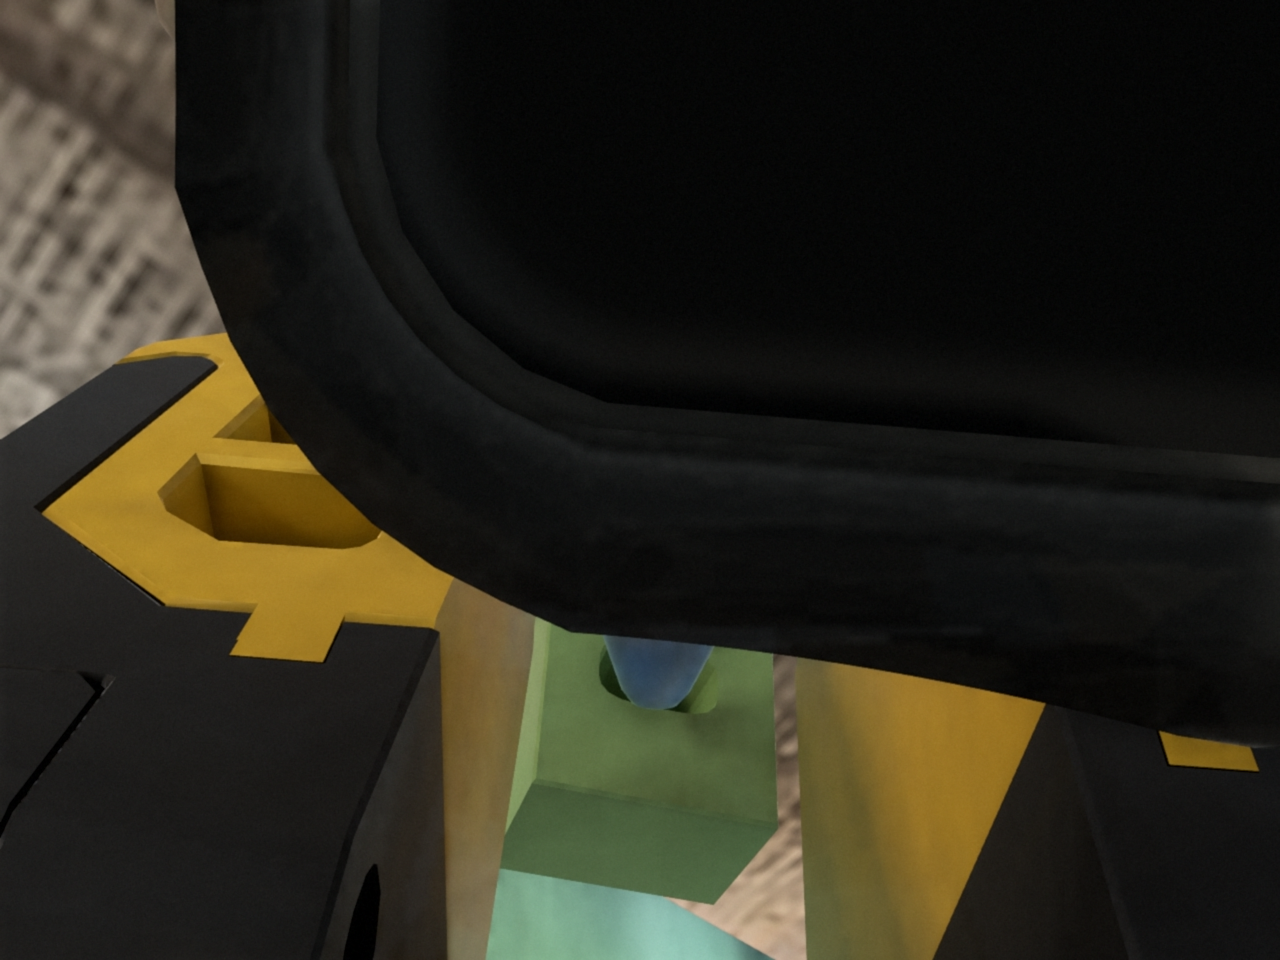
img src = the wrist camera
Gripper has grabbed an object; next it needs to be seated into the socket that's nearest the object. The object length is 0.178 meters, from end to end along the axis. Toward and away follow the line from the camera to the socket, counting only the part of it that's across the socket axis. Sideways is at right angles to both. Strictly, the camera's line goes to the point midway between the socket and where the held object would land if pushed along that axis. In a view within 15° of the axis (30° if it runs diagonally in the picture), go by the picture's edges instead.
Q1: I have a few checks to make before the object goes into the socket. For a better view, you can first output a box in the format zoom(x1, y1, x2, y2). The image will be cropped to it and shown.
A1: zoom(510, 550, 780, 820)
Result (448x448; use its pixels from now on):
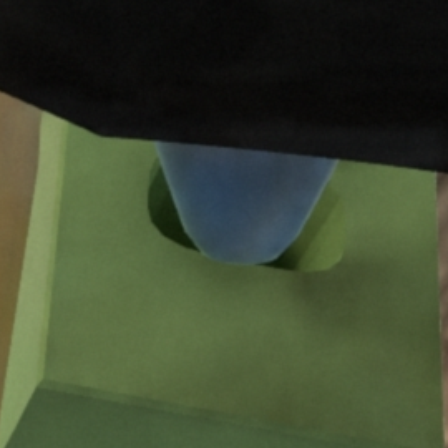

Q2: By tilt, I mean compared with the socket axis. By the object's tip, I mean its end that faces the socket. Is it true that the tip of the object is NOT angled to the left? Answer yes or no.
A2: yes

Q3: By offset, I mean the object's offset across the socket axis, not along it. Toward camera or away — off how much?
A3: 6.4 mm toward the camera.

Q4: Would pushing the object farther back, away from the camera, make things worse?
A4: No
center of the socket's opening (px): x=247, y=209
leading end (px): x=238, y=248
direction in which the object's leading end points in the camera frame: [-0.04, 0.70, 0.72]
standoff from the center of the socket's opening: 4.5 mm
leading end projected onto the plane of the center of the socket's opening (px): x=217, y=283
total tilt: 15 deg
